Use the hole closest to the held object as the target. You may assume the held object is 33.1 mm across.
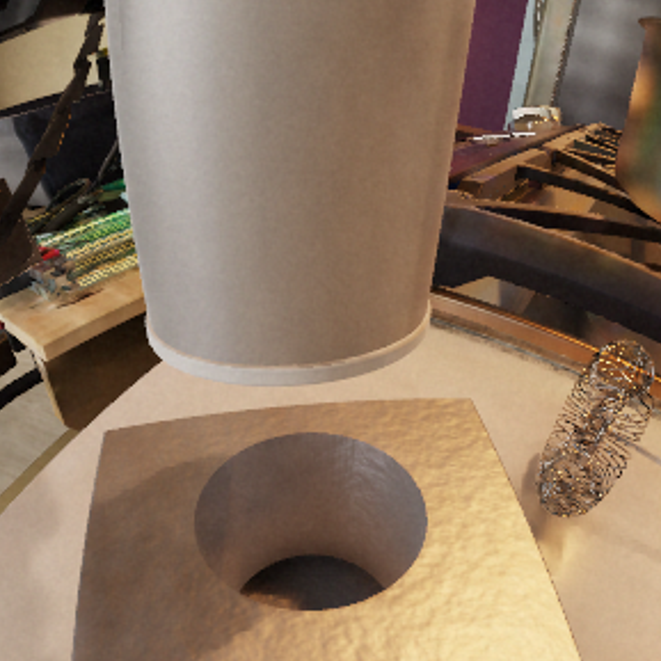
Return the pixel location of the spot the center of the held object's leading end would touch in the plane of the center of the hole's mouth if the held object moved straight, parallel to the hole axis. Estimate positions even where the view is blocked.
(293, 486)
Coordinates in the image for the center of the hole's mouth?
(310, 509)
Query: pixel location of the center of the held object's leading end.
(288, 311)
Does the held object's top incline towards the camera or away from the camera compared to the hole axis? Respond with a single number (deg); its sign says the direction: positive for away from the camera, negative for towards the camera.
1
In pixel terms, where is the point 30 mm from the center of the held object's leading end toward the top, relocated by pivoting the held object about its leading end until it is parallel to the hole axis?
(287, 60)
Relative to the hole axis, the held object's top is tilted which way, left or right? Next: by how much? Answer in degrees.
0°
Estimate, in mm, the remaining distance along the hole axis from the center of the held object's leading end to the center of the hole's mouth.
30.8 mm
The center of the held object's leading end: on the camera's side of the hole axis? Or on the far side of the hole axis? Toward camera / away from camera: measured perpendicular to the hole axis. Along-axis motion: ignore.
far side
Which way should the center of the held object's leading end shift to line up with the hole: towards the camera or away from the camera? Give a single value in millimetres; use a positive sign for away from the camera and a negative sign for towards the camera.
-5.0
